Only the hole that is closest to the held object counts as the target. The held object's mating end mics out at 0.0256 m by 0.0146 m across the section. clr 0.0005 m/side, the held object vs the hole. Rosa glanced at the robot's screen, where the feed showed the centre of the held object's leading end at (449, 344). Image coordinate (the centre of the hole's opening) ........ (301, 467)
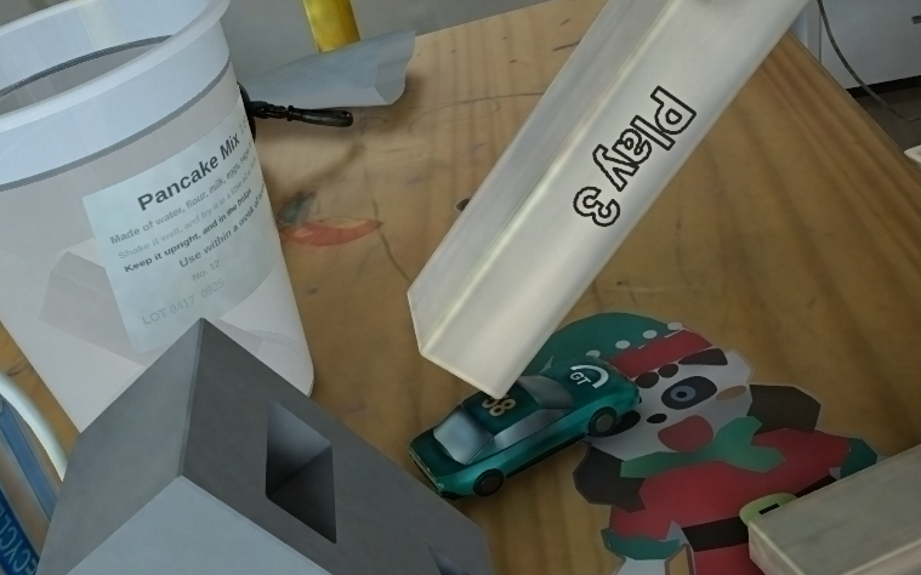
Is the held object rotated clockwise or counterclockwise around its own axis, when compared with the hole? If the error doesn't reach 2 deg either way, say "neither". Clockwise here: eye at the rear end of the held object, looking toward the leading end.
clockwise
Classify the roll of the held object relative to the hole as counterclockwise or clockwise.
clockwise
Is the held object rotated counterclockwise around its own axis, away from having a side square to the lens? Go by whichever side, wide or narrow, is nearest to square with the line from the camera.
yes
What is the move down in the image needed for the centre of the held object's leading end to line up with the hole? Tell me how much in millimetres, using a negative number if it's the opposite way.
0.2
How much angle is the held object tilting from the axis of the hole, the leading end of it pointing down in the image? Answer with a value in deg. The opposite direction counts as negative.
14
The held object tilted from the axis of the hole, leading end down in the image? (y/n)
yes
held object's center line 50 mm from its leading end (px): (657, 60)
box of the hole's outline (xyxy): [265, 396, 336, 545]
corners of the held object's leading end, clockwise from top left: (404, 293), (476, 335), (500, 403), (417, 355)
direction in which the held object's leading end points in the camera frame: [-0.53, 0.77, 0.36]
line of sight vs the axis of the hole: 62 deg
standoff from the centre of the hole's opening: 33.8 mm
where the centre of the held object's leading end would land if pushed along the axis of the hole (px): (300, 466)
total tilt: 14 deg
